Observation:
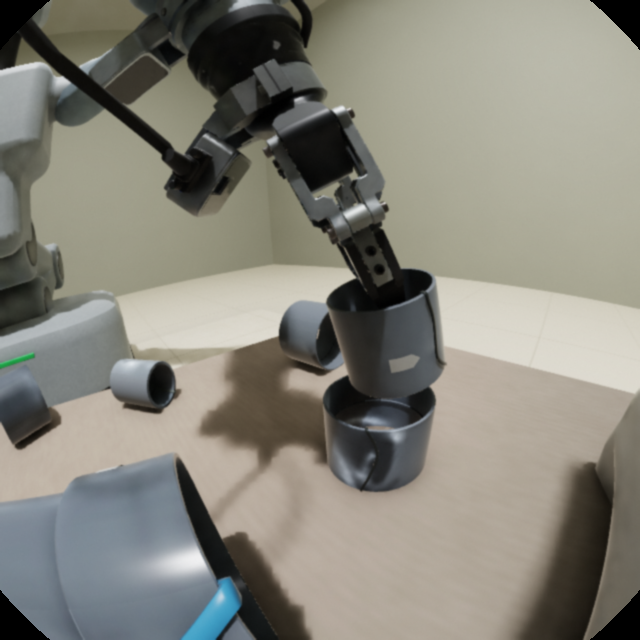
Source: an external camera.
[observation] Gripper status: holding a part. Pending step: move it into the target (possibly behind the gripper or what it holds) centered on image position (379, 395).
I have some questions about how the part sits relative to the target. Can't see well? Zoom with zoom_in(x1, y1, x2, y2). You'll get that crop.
zoom_in(270, 290, 520, 540)
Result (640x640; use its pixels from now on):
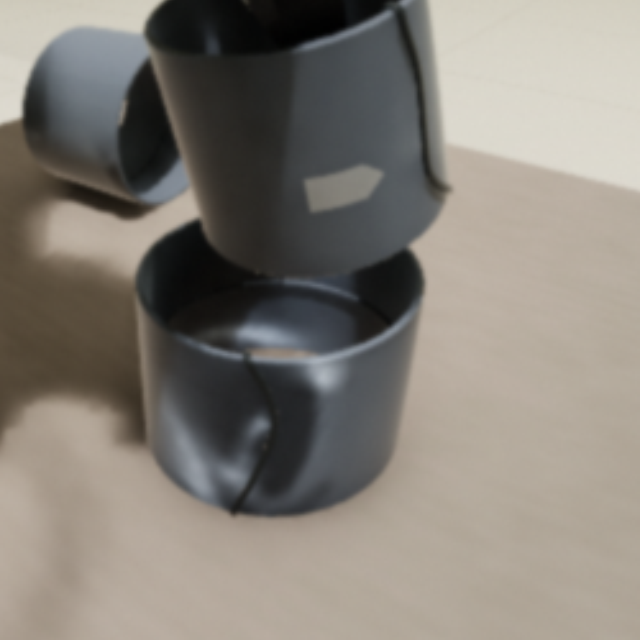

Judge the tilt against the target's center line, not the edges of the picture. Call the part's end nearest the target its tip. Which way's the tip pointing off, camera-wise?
Away from the camera.

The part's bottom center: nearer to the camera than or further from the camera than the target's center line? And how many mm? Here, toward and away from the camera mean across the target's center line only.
8.9 mm nearer

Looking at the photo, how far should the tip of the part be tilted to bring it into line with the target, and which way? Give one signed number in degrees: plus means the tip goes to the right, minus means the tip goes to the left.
-11.1°
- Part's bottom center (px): [326, 196]
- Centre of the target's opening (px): [280, 271]
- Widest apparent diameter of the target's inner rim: 277 px
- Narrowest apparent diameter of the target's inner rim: 150 px
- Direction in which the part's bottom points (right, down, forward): [0.29, 0.88, 0.38]
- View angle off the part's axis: 54.5°
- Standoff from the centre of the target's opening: 30.4 mm
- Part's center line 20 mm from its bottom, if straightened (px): [329, 130]
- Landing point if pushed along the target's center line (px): [321, 288]
